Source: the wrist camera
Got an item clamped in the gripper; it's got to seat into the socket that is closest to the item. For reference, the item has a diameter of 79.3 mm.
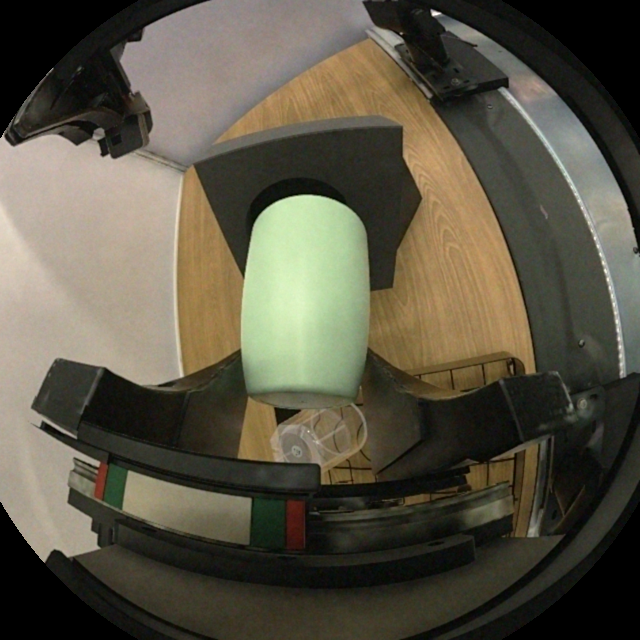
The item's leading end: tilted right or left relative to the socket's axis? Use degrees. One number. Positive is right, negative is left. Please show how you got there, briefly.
Leading end at (308, 242)
50 mm back along its center line: (305, 304)
If it were straight, that would be at (315, 296)
The difference has a component of 10.4 px left
At about 1.8 px/mm, that's 10.4 / 1.8 = 5.8 mm
Its back end leans asin(5.8 / 50) = 7° that way, so its leading end points right
So: 7
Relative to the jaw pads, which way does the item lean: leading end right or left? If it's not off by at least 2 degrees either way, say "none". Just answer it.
none
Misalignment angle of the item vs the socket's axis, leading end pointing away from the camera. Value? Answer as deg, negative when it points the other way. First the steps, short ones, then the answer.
If it were straight, the item would be seen about 36° from end-on
It's seen about 44° from end-on
Its back end leans 44 - 36 = 8° farther from the camera, so its leading end points closer to the camera
So: -8
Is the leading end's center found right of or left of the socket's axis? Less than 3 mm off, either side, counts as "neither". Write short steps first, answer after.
Leading end at (308, 242), socket at (299, 228)
Gap along the axis ≈ 20.8 mm
Pushed straight in, it lands at (307, 226)
Its miss has a component of 7.7 px right
Scale that way ≈ 1.34 px/mm
Offset = 7.7 / 1.34 = 5.7 mm
So: Right
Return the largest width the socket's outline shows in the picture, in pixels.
108 px
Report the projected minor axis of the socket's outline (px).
91 px
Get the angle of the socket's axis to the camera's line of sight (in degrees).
32 degrees
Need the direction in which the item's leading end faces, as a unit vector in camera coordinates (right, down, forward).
[0.01, -0.88, 0.48]
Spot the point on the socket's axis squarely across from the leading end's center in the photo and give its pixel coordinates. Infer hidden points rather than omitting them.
(300, 244)
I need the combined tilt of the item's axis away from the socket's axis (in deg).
11 degrees
